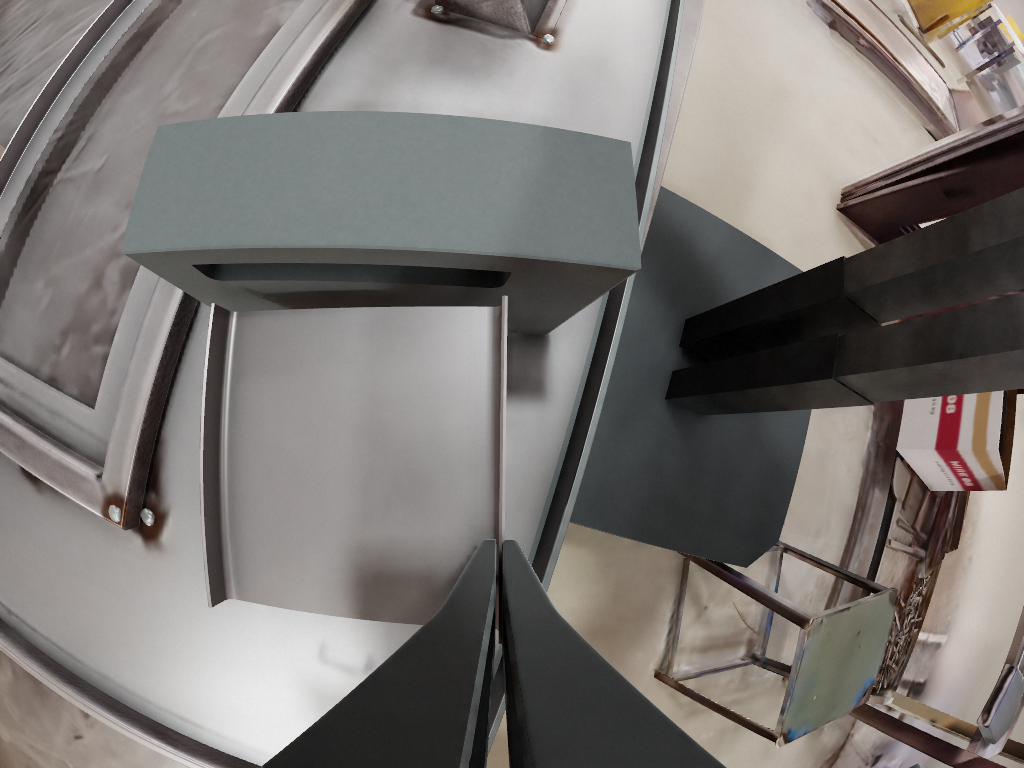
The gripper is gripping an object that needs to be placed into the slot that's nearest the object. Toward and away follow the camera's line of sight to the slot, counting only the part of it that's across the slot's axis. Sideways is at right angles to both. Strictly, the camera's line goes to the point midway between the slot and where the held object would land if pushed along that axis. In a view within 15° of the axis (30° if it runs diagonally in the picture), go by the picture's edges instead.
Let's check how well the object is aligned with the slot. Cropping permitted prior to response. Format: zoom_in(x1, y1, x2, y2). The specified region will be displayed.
zoom_in(100, 190, 670, 760)
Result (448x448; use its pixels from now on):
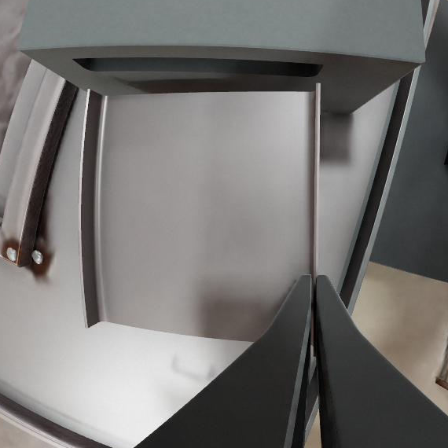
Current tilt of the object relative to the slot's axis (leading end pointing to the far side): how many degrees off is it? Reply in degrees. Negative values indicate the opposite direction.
1
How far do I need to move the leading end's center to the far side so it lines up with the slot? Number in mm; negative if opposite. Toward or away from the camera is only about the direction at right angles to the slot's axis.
0
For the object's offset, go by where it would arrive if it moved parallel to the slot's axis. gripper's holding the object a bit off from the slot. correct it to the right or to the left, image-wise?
to the left
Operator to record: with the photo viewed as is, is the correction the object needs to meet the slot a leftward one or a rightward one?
Leftward
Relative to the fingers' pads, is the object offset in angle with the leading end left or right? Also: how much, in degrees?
0 deg
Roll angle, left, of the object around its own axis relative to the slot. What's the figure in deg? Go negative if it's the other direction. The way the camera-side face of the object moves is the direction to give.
10
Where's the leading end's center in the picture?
[196, 88]
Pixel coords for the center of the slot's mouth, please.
[193, 65]
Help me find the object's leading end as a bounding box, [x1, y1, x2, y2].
[87, 82, 320, 96]
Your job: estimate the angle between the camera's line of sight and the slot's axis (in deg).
72
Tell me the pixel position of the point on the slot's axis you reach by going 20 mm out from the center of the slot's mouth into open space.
[188, 127]
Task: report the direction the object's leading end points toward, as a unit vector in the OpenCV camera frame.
[0.01, -0.99, 0.11]
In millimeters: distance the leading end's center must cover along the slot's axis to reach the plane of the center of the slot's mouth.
8 mm
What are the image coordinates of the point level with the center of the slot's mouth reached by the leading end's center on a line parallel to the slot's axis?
[198, 66]
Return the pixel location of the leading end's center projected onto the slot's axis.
[191, 88]
